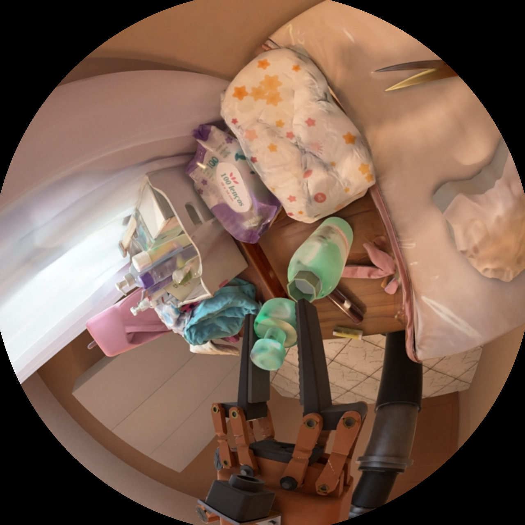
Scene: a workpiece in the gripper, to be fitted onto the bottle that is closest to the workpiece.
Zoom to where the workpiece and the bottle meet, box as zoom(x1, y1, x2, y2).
zoom(190, 230, 340, 380)
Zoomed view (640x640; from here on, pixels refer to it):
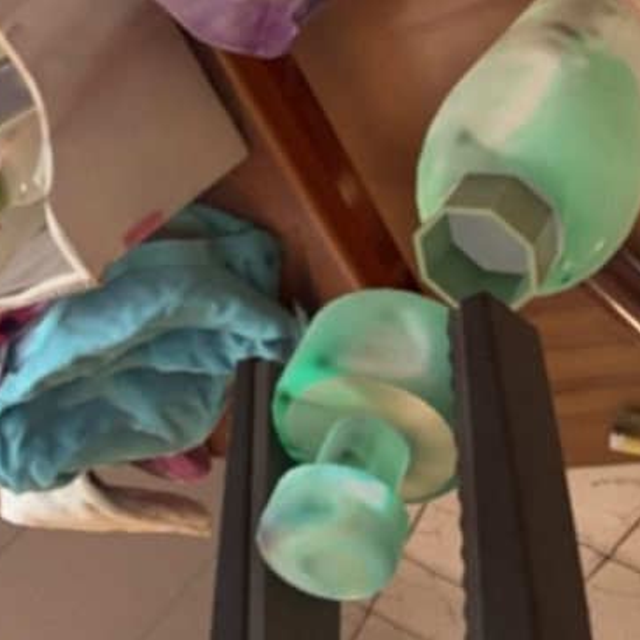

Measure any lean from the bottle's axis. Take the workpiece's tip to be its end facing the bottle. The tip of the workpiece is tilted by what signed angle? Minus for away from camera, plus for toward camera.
-7°

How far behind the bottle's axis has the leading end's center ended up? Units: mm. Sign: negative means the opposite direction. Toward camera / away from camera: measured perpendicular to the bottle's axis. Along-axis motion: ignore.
-2

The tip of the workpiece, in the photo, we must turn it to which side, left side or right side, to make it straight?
right
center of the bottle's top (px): (474, 263)
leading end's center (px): (399, 367)
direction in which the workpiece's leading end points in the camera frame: [0.33, -0.43, 0.84]
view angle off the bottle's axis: 41°

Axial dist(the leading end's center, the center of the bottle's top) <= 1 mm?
no
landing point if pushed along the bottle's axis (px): (476, 255)
